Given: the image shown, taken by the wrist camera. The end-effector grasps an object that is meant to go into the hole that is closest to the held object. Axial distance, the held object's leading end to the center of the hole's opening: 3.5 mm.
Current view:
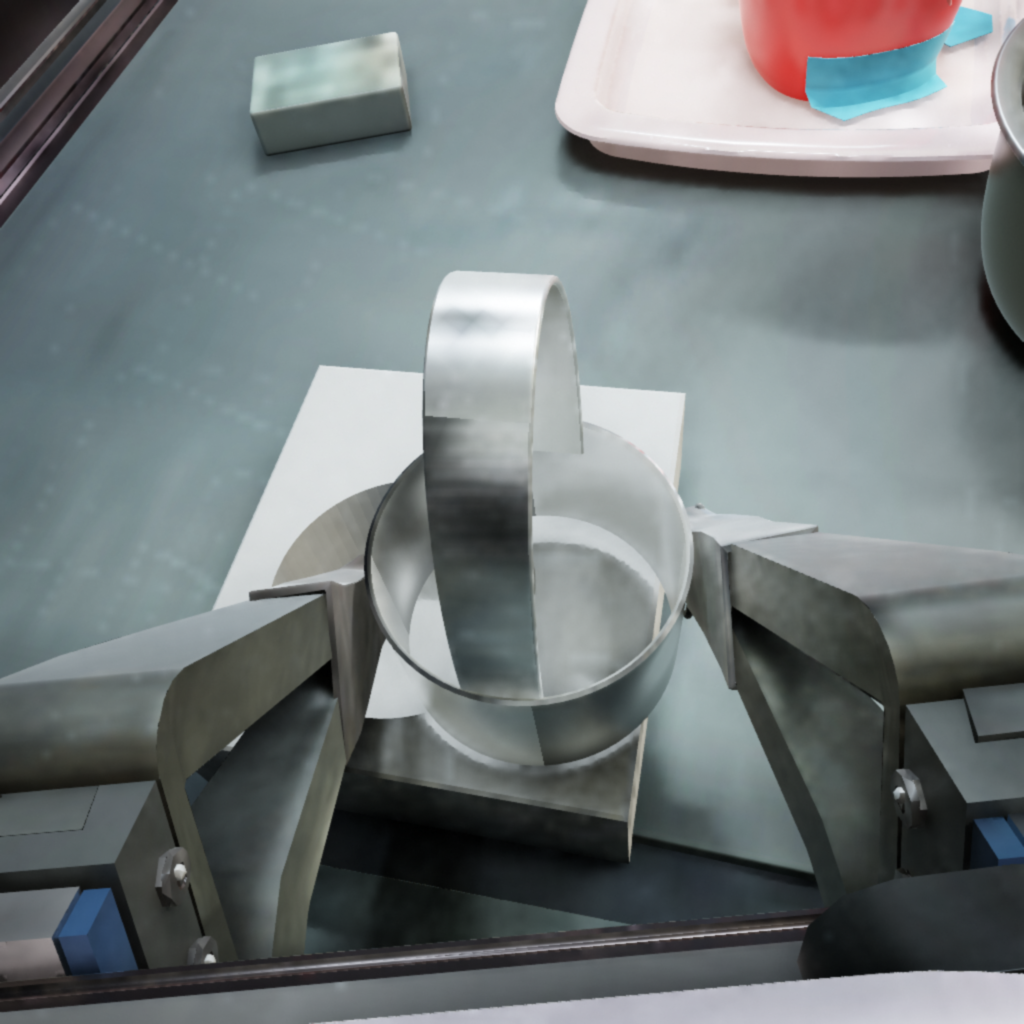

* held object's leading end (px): (539, 629)
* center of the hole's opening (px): (400, 589)
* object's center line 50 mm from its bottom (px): (515, 480)
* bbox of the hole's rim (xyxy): [267, 480, 534, 717]
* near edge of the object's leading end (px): (586, 757)
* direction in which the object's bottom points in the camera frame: [0.09, 0.51, 0.85]
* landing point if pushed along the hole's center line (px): (541, 637)

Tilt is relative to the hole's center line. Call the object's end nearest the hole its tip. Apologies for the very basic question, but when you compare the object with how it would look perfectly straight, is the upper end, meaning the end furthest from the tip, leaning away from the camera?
No

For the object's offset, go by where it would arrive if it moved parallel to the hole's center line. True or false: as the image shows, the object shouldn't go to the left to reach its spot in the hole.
False

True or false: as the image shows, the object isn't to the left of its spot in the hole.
True

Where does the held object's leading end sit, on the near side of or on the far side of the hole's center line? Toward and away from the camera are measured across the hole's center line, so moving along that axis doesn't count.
near side

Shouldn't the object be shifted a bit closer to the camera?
No
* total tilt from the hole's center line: 4°
